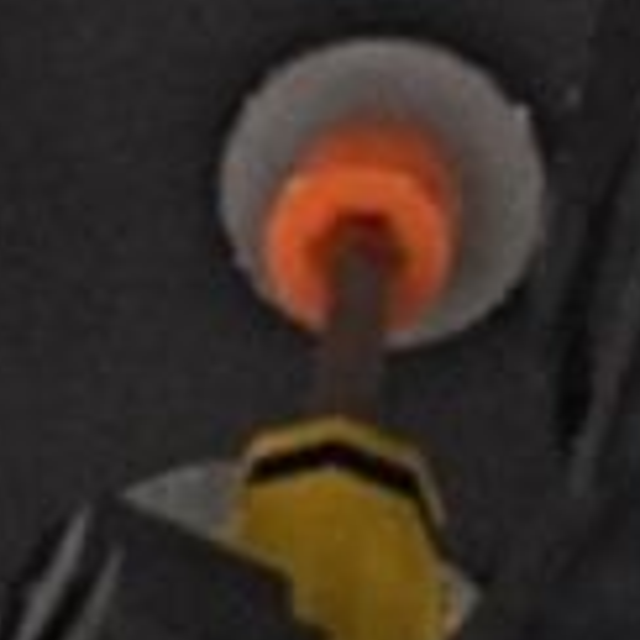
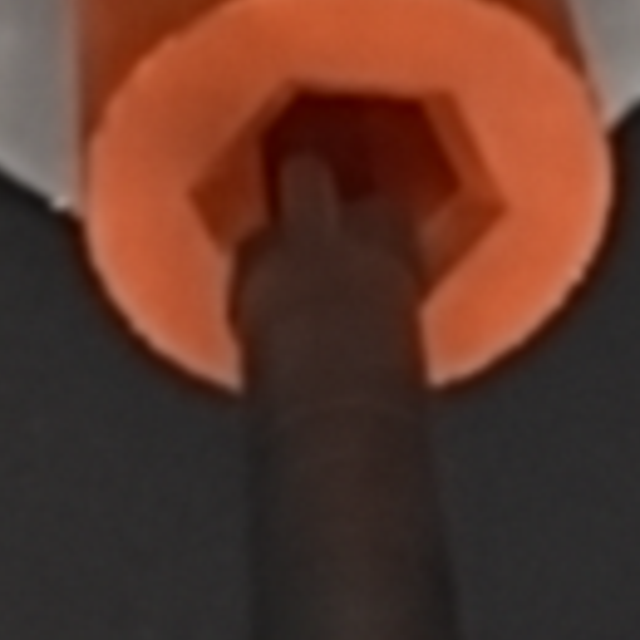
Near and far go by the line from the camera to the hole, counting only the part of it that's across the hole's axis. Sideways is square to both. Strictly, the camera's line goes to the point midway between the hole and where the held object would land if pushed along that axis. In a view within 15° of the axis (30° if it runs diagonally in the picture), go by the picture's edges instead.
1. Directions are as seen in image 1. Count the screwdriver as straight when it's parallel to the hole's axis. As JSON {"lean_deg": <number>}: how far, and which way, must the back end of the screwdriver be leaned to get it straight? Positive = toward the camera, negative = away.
{"lean_deg": 8}

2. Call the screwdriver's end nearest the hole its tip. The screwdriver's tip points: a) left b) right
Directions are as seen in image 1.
a

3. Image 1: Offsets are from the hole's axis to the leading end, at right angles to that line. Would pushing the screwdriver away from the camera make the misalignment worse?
No

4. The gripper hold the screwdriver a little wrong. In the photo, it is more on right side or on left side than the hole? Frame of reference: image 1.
Right side

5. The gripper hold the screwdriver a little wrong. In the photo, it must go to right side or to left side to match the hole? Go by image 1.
Left side

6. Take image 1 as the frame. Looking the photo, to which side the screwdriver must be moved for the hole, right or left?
Left
